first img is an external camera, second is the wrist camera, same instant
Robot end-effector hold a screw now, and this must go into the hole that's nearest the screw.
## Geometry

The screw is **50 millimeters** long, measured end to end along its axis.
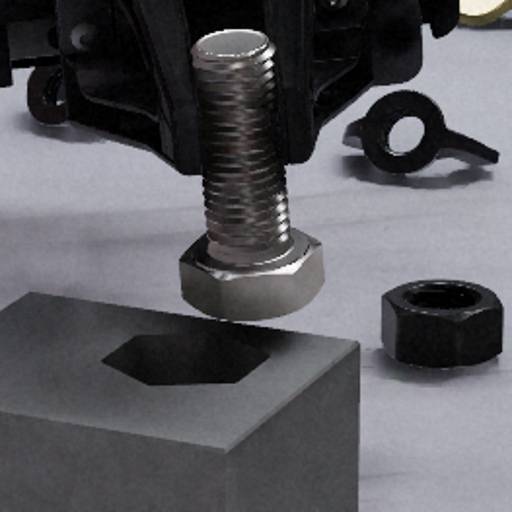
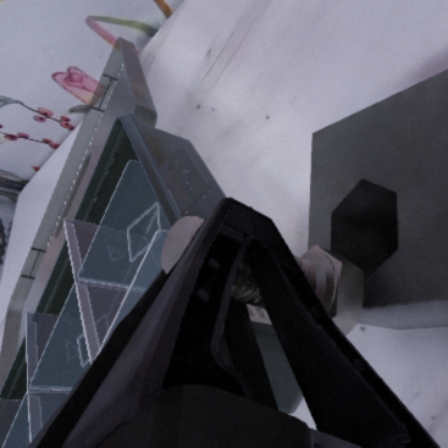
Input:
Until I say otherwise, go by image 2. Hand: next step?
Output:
Tilt the screw's back end 7° toward the bottom of the picture, pivoting on its leading end. Shift the screw 21.1 mm toward the top of the picture and 1.3 mm away from the viewer. Then slide it straight in.
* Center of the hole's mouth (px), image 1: [185, 358]
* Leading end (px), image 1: [254, 295]
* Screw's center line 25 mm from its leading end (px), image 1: [243, 171]
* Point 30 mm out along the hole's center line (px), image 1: [184, 200]
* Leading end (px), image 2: [333, 301]
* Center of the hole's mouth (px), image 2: [362, 229]
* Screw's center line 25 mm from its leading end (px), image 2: [261, 275]
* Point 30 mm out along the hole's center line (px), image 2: [276, 206]
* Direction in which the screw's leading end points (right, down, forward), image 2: [0.78, 0.38, 0.49]
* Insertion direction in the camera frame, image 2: [0.82, 0.26, 0.52]
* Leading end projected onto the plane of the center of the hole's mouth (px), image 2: [350, 304]
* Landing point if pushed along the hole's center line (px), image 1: [254, 327]
